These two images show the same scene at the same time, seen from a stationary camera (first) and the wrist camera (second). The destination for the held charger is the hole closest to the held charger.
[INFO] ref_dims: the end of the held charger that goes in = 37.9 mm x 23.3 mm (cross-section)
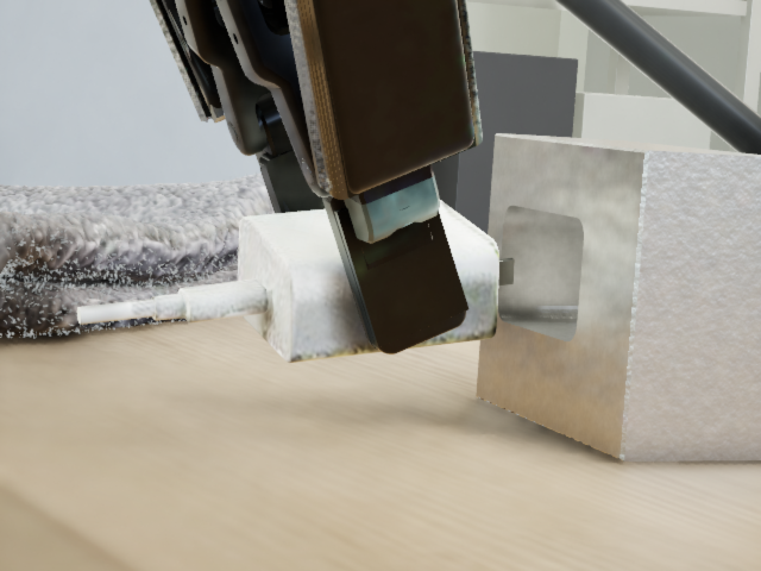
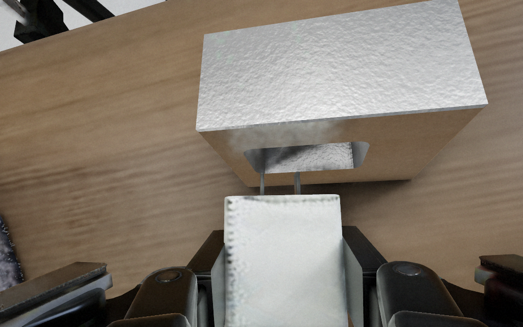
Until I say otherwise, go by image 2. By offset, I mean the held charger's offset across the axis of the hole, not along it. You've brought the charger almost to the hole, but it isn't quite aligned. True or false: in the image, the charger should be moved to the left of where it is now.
False
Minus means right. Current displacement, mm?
9.6 mm
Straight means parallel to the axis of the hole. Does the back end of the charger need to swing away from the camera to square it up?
No
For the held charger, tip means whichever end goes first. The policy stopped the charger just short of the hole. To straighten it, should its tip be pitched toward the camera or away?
Its tip should be pitched away from the camera.
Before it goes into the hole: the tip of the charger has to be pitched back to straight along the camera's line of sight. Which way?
Away from the lens
